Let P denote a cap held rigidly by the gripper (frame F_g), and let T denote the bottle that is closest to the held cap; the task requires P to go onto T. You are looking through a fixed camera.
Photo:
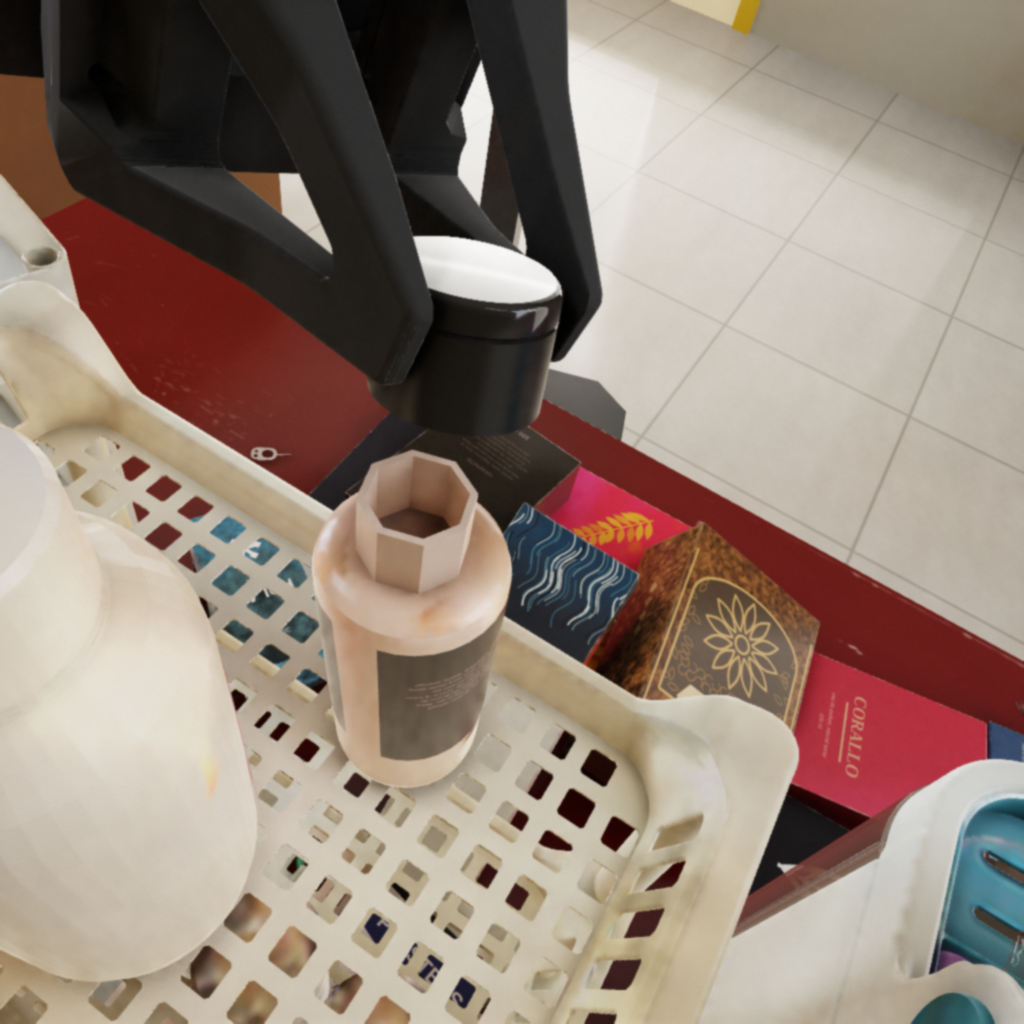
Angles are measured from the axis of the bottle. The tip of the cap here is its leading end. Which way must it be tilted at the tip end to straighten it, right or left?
right
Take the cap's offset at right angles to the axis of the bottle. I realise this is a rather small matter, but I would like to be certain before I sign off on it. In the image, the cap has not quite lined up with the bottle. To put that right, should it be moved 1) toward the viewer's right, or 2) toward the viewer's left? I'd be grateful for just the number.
2
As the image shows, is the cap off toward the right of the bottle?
Yes
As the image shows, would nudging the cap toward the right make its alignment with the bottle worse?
Yes
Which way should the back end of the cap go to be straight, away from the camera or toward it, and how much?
Toward the camera, 17 degrees.
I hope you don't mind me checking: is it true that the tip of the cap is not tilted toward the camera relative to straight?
No
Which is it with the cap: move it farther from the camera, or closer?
Move it farther from the camera, 2 mm.
